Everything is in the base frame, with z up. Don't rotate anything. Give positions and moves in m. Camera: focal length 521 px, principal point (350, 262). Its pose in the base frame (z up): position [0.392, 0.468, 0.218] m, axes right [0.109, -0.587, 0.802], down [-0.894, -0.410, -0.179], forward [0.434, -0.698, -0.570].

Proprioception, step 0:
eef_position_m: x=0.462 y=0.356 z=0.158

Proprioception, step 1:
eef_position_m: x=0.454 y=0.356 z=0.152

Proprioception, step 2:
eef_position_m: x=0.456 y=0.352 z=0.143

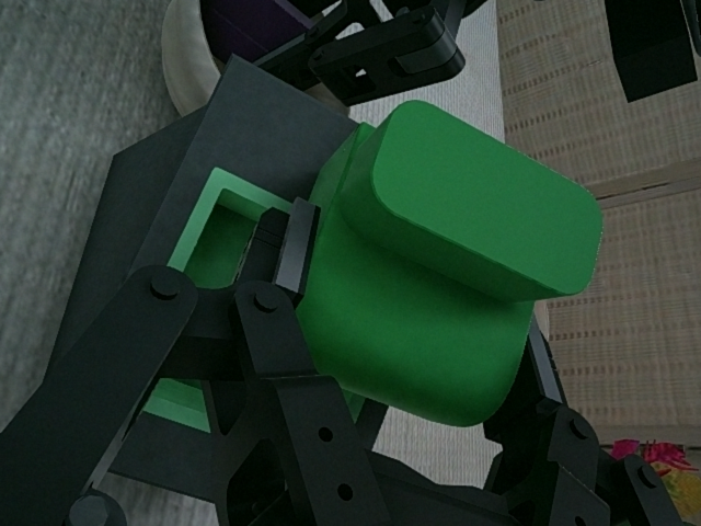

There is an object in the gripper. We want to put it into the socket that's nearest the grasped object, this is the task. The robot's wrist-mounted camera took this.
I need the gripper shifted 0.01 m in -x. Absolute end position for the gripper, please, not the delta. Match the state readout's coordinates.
x=0.446 y=0.352 z=0.143

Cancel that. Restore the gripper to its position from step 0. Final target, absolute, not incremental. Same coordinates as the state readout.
x=0.462 y=0.356 z=0.158
